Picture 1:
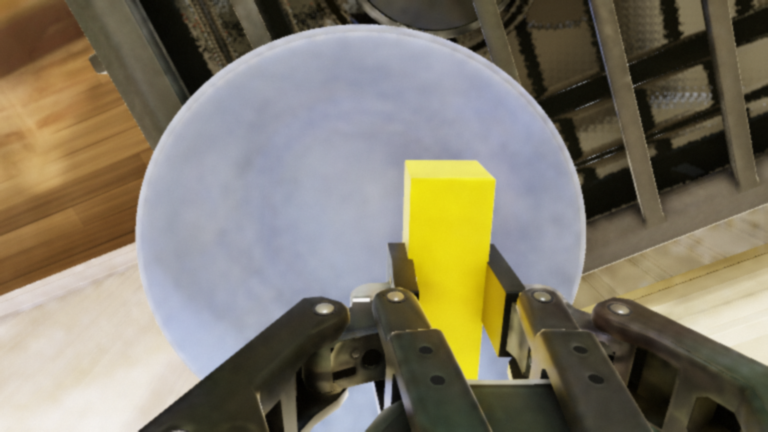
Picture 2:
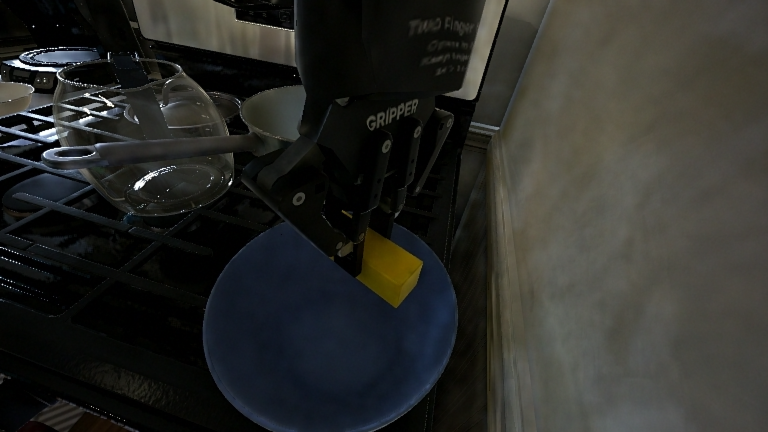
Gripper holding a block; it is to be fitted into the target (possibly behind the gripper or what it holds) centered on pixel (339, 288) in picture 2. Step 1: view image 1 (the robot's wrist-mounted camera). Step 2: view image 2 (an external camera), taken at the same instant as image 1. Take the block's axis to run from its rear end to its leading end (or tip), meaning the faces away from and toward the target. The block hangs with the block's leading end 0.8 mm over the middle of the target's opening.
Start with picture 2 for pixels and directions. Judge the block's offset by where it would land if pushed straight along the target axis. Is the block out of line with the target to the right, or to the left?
right
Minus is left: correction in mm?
-17.3 mm
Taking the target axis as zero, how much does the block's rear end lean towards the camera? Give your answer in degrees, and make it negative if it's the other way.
1
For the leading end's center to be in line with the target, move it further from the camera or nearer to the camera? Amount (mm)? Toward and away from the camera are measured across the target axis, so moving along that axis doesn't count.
nearer, 20.3 mm
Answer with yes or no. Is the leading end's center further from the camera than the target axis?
yes
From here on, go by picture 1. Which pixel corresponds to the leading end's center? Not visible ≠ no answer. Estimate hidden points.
(435, 264)
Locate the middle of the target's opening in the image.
(365, 263)
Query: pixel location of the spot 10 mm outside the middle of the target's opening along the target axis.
(365, 275)
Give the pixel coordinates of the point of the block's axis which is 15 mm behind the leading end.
(441, 281)
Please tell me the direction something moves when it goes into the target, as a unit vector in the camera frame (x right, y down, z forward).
[-0.05, -0.31, 0.95]
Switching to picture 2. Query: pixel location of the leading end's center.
(364, 265)
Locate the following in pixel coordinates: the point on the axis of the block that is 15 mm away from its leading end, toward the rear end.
(365, 252)
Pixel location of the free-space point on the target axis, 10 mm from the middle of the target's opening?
(339, 279)
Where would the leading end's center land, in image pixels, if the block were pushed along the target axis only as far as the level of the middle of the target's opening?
(364, 266)
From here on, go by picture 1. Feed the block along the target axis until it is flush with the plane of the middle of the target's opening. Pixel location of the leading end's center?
(435, 263)
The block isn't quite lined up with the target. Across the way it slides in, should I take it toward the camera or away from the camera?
toward
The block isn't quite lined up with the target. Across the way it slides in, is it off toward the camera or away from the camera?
away
